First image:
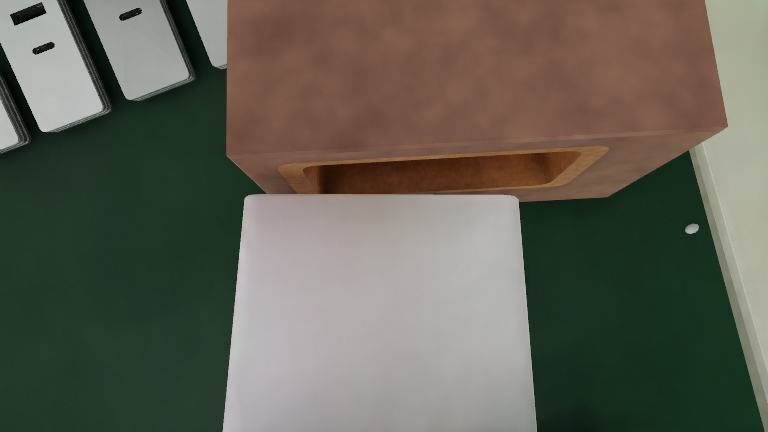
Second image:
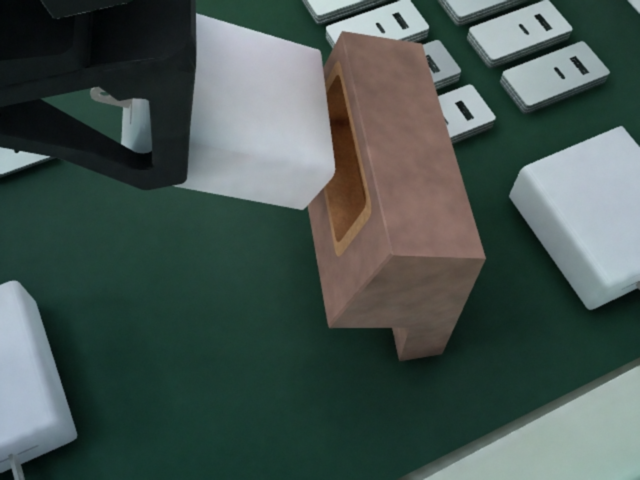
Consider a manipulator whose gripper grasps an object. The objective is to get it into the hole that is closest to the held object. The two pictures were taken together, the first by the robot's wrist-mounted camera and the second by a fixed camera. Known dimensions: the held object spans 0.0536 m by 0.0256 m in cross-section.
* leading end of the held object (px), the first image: (381, 215)
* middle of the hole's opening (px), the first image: (437, 176)
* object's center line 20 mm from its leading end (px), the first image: (381, 309)
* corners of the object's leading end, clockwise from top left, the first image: (240, 193), (522, 194), (495, 232), (269, 231)
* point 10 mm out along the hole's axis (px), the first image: (441, 222)
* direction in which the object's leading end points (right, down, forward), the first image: [0.00, -0.95, 0.31]
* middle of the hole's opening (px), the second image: (337, 157)
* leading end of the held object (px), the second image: (310, 129)
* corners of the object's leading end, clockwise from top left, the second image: (320, 46), (336, 173), (301, 213), (289, 91)
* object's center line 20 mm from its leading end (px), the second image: (257, 116)
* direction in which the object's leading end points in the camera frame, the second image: [0.88, 0.15, 0.44]
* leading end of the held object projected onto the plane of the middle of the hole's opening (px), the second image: (330, 131)
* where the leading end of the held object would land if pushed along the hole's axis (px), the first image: (380, 181)
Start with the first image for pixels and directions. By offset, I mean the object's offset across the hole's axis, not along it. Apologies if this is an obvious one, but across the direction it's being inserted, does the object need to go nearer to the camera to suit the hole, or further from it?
nearer
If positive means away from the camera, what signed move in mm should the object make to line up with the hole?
-1 mm
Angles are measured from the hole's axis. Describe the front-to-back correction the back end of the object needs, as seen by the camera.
Leaning away from the camera
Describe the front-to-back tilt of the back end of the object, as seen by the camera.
Leaning toward the camera
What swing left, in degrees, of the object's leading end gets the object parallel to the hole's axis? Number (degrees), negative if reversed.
+3
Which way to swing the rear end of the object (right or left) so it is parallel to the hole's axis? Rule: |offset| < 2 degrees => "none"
right
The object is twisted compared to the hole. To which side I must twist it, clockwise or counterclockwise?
Counterclockwise
